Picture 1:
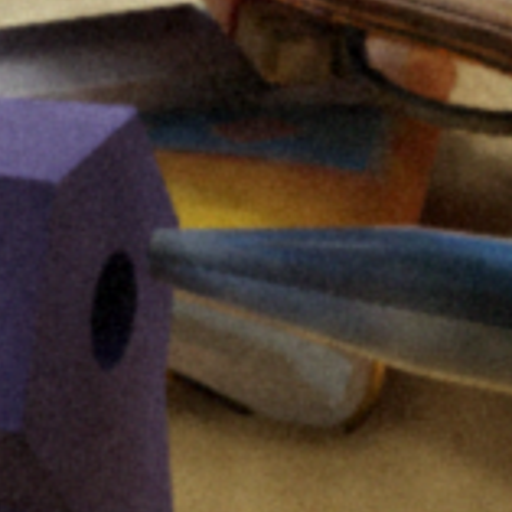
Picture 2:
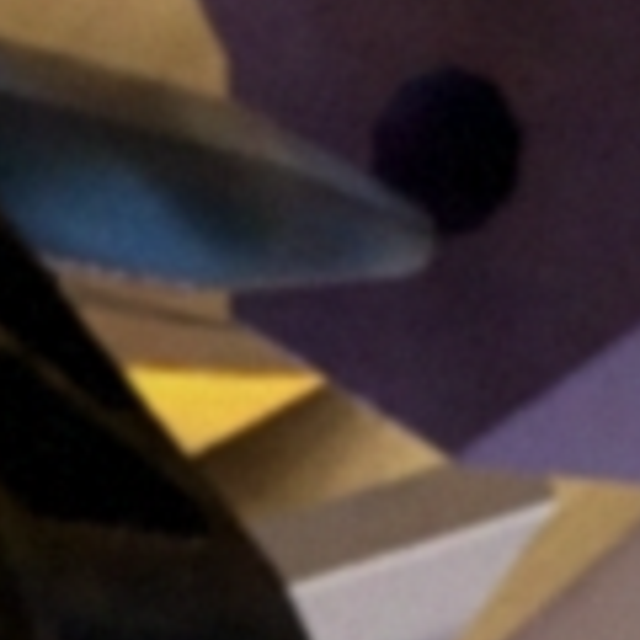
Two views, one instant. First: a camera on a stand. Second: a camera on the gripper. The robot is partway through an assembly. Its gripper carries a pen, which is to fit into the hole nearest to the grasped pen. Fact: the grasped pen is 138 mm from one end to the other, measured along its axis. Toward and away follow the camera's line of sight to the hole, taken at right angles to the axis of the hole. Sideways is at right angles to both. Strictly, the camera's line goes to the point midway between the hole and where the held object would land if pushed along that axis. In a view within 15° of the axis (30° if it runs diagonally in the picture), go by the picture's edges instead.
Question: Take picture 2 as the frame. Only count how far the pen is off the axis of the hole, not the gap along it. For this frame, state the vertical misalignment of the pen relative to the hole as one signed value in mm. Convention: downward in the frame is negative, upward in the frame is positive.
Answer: -4.8 mm

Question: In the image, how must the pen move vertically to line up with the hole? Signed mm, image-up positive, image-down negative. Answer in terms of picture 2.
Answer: +4.8 mm
